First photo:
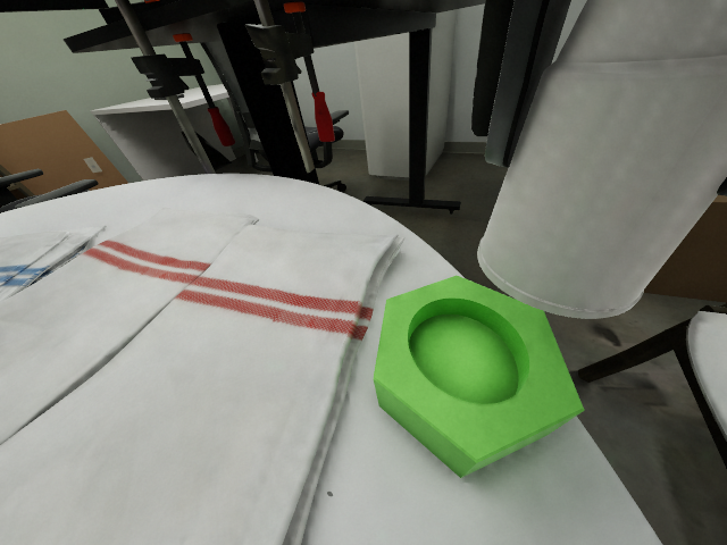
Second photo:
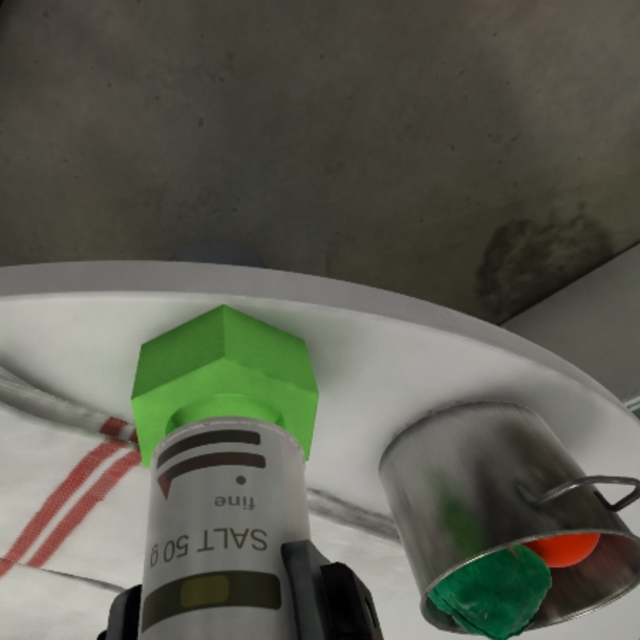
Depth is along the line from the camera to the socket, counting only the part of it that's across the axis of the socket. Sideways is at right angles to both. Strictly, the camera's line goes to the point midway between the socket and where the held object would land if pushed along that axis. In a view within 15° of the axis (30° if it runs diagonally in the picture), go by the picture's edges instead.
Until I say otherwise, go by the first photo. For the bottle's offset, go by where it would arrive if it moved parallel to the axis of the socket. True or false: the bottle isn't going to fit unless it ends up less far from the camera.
True
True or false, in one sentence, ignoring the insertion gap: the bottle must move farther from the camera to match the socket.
False, it must not move farther from the camera.
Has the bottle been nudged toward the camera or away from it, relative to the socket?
Away from it
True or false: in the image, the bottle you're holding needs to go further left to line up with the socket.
True
